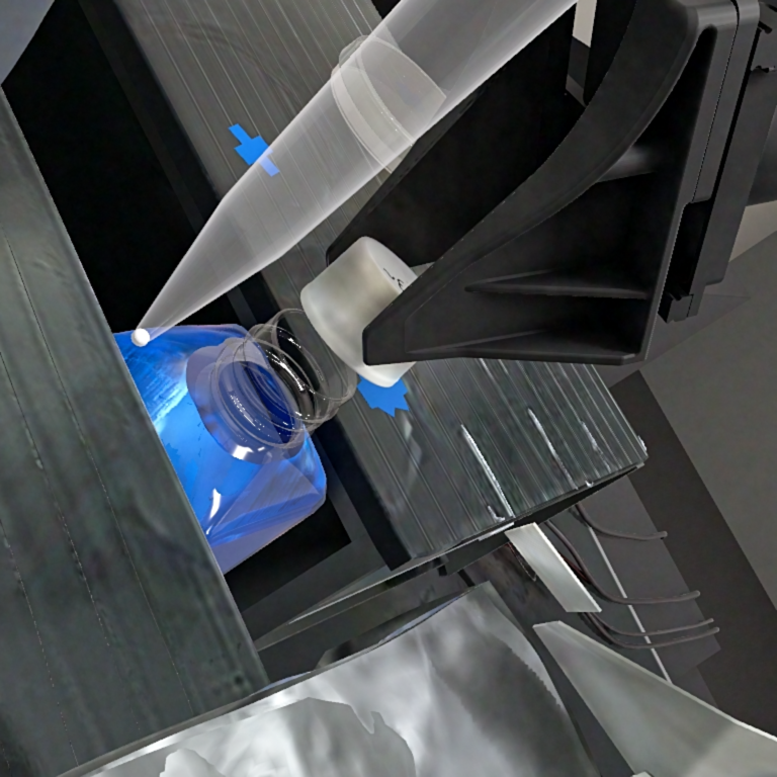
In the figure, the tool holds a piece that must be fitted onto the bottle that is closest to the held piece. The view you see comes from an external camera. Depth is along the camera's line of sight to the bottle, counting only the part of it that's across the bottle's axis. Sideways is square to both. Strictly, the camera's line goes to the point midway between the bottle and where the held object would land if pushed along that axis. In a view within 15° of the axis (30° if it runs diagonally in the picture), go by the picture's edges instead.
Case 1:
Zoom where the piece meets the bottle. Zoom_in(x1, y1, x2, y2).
zoom_in(230, 250, 420, 440)
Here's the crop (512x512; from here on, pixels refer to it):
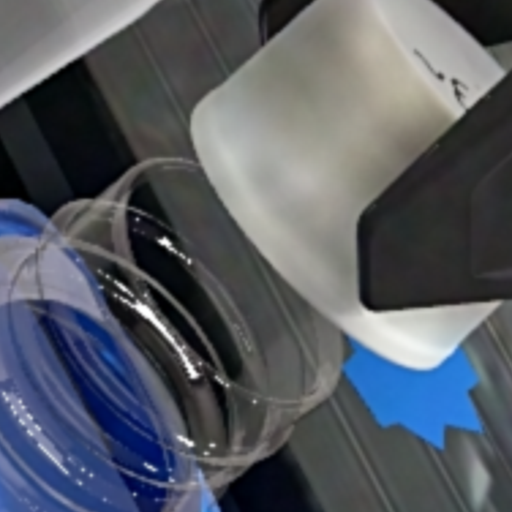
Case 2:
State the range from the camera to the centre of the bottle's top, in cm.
27.2 cm
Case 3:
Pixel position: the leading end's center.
[318, 235]
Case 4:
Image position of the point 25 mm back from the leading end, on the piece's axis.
[474, 90]
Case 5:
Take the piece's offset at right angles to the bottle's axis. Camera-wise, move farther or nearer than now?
Nearer
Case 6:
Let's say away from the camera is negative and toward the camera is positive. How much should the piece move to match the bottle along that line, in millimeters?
+12 mm
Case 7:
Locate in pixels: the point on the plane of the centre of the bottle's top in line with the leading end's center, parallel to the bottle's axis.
[289, 259]
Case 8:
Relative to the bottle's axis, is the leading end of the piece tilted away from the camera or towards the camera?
Towards
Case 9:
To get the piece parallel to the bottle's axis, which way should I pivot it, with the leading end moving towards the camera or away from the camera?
Away
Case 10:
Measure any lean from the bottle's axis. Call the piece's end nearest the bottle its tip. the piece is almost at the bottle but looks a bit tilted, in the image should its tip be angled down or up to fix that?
its tip should be angled up.
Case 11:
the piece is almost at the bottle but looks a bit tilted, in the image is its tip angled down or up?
its tip is angled down.
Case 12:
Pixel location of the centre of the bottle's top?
[235, 279]
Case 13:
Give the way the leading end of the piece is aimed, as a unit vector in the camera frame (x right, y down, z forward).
[-0.71, 0.64, 0.30]
